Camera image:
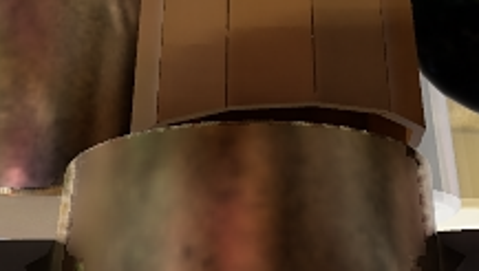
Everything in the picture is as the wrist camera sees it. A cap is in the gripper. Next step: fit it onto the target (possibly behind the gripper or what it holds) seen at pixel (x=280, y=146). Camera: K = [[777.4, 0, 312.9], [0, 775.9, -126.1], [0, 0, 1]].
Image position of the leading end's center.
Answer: (251, 177)
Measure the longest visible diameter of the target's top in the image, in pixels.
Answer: 293 px
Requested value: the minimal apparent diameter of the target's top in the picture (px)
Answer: 73 px
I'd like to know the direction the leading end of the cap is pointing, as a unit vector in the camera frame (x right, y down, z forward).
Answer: [-0.03, -0.81, 0.58]
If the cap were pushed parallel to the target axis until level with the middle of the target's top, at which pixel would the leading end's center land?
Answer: (250, 143)
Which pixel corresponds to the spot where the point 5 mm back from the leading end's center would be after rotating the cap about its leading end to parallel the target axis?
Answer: (251, 225)
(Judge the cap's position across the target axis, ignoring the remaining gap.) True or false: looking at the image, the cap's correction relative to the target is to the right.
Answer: True
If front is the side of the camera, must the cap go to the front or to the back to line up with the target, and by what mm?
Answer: To the back, 2 mm.
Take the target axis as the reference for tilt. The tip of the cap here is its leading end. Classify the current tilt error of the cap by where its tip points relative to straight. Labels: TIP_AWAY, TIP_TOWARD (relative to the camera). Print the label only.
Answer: TIP_AWAY
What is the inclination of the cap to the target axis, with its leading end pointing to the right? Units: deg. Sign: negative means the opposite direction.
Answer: 1
